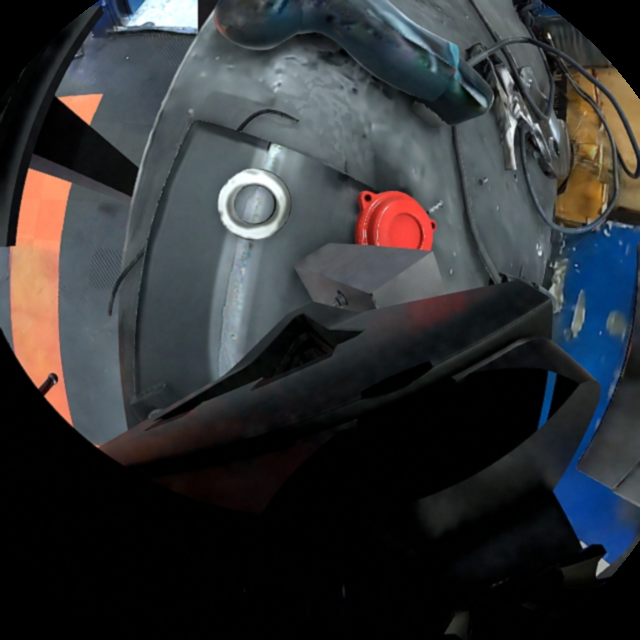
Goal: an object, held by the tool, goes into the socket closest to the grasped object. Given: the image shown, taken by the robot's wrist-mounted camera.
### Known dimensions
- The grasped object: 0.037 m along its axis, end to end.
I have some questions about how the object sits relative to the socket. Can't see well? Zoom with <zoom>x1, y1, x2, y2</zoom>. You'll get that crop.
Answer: <zoom>310, 240, 410, 340</zoom>
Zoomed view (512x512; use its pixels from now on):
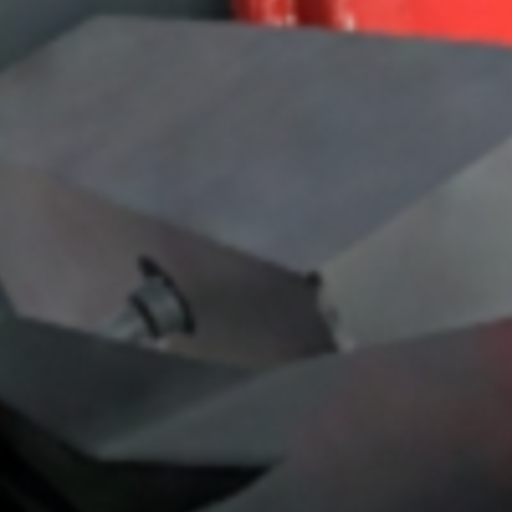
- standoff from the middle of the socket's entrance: 1.7 mm
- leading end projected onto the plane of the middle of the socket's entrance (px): (192, 285)
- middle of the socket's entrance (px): (166, 295)
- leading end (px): (173, 298)
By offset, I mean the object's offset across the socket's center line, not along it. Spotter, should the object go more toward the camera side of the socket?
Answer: No
